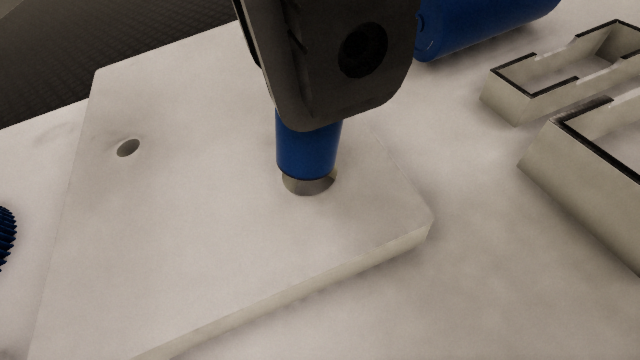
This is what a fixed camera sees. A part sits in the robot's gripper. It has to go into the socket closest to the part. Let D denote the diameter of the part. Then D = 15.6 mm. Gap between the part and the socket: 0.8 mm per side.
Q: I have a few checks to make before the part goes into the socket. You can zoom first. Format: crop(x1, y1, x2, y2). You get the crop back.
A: crop(250, 140, 380, 270)
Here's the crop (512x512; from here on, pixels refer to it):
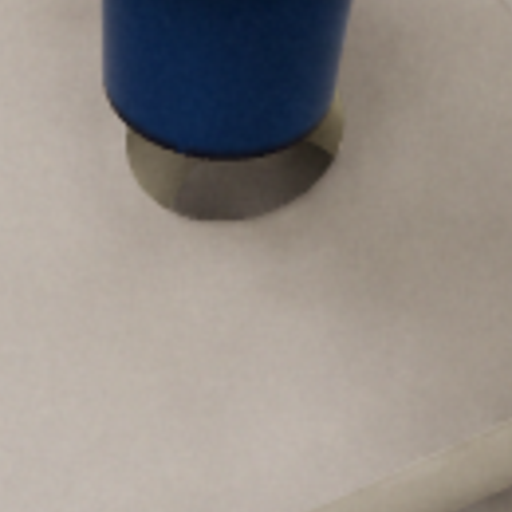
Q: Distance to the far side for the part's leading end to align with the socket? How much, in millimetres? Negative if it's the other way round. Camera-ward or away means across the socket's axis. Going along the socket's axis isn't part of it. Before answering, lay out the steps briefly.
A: Bottom at (219, 81), socket at (233, 125)
Gap along the axis ≈ 11.1 mm
Pushed straight in, it lands at (248, 172)
Its miss has a component of 48.7 px to the near side
Scale that way ≈ 10.41 px/mm
Offset = 48.7 / 10.41 = 4.7 mm
So: +4.7
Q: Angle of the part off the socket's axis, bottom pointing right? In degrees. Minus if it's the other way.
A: -17
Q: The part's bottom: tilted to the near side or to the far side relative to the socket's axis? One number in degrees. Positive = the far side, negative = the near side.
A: -5
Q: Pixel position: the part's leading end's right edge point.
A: (329, 70)
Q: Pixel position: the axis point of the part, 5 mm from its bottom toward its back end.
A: (224, 23)
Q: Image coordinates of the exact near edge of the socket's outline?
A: (262, 213)
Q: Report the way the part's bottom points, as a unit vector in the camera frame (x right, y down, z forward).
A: [-0.10, 0.69, 0.72]
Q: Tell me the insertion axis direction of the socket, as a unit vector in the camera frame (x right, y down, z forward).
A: [0.16, 0.56, 0.81]
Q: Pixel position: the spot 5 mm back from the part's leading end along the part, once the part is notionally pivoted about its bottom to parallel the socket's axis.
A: (203, 32)
